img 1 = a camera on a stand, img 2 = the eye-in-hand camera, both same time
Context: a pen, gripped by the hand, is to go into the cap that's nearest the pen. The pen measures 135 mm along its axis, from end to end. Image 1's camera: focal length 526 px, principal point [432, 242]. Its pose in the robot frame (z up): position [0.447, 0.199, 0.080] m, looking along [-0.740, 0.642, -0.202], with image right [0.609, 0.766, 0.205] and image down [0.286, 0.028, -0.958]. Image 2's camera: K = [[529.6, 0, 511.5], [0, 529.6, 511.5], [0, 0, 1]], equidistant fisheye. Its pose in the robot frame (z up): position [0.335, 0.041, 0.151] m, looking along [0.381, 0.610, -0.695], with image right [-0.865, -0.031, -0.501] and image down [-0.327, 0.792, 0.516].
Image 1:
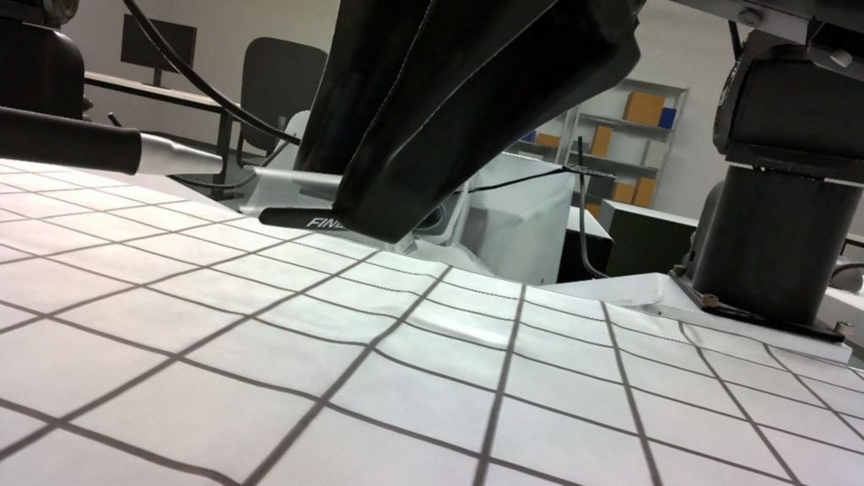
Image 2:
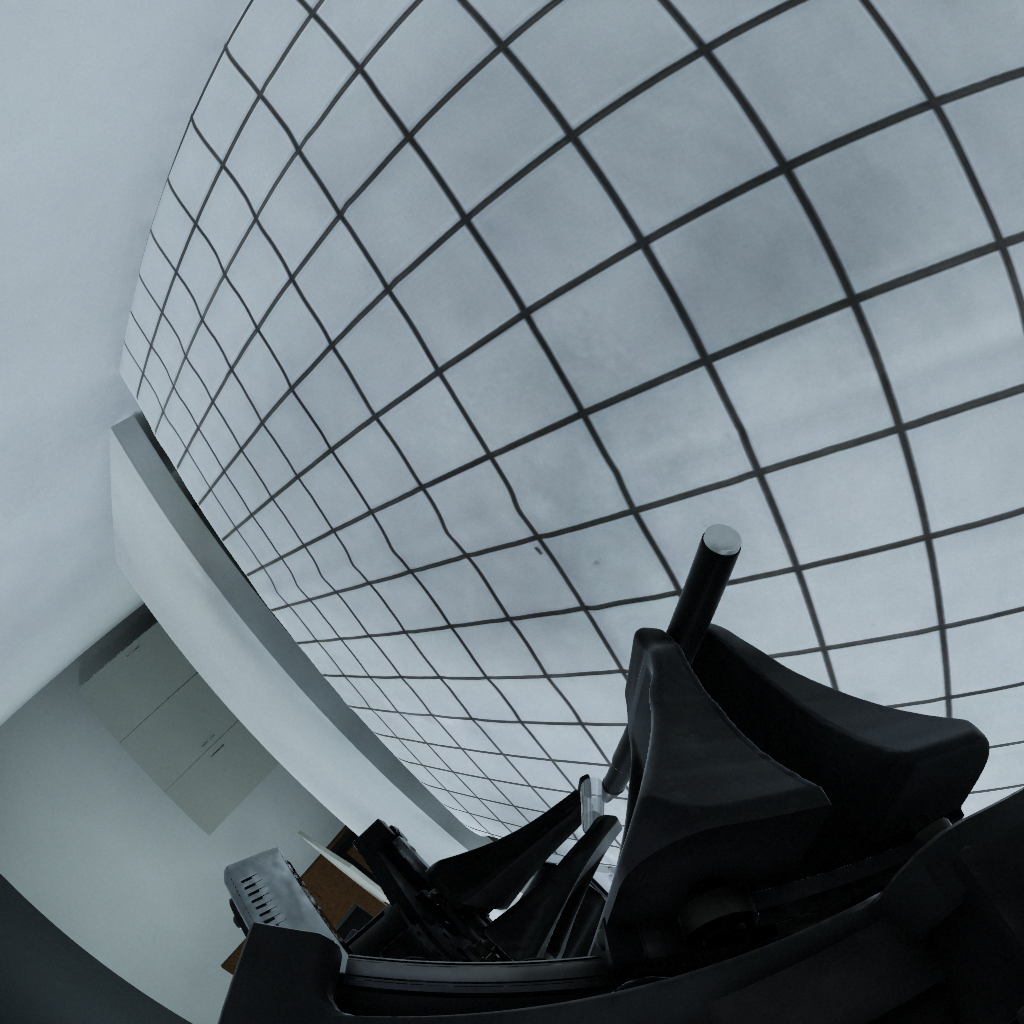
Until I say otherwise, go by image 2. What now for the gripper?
Swing the pen's back end 9° left and 5° to the far side, pivoting on its leading end. Move the pen 5.3 mm left and 6.0 mm to the far side. Then slide it straight in.

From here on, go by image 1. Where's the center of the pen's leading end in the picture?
[220, 165]

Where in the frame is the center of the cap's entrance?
[246, 190]

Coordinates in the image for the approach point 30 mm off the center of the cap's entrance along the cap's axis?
[70, 178]

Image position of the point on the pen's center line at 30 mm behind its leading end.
[37, 138]

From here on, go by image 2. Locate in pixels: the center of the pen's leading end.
[606, 798]

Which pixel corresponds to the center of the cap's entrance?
[592, 787]

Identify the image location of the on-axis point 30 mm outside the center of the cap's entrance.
[592, 750]

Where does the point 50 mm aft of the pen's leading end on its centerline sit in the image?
[634, 743]

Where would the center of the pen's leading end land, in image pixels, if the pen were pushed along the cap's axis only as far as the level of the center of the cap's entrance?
[606, 801]

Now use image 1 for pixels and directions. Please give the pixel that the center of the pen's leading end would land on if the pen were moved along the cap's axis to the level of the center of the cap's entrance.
[231, 166]
